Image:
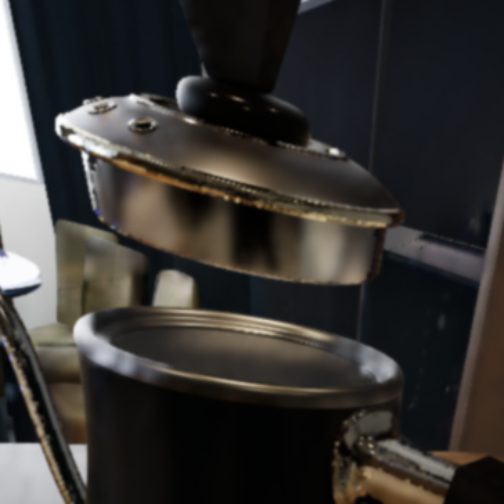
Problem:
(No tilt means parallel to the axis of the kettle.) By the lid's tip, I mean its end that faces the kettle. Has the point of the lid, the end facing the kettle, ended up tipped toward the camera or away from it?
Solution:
Away from it
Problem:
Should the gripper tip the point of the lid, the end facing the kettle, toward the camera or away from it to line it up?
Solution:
Toward the camera
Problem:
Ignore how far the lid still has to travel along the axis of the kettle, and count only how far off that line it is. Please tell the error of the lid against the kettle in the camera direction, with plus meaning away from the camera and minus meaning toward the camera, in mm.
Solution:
-5 mm
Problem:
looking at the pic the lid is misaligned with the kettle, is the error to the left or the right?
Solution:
to the left
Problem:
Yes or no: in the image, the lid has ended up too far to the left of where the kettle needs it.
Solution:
Yes
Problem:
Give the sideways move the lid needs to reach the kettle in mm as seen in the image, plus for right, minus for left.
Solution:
+1 mm
